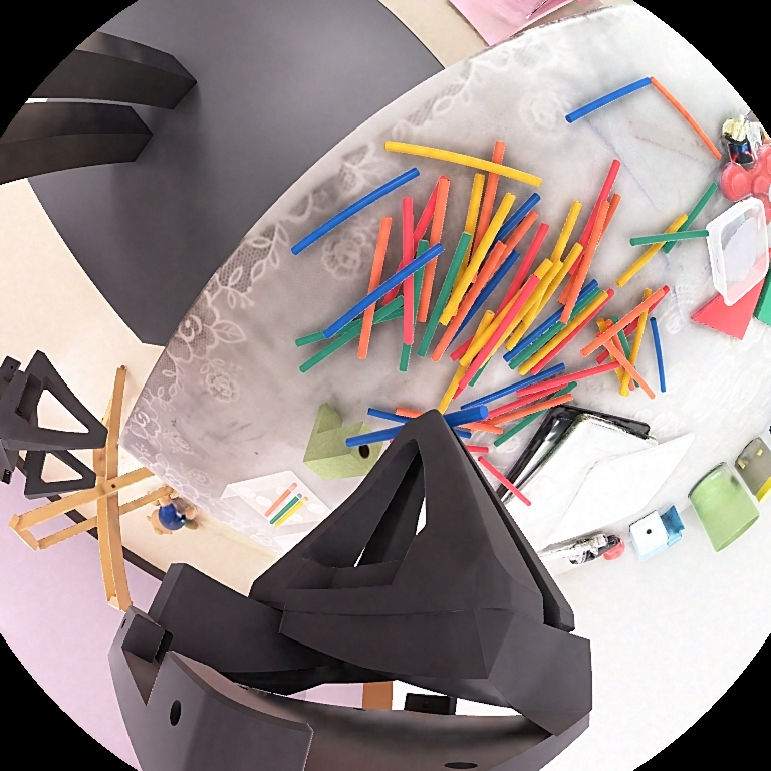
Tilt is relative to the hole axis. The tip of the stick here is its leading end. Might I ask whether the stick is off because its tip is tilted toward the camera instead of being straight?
No
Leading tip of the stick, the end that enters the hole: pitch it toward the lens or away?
Toward the lens
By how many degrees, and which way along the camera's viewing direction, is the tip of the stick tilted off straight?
12° away from the camera
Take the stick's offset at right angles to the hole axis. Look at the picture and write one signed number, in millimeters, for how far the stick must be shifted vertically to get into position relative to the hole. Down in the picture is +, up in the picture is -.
+5 mm
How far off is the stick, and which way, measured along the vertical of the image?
5 mm toward the top
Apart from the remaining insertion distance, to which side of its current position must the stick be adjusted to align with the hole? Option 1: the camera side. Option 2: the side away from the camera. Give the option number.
2
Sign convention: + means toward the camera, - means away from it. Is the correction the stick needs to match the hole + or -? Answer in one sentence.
The correction is -.
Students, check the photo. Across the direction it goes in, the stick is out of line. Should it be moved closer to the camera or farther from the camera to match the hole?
Farther
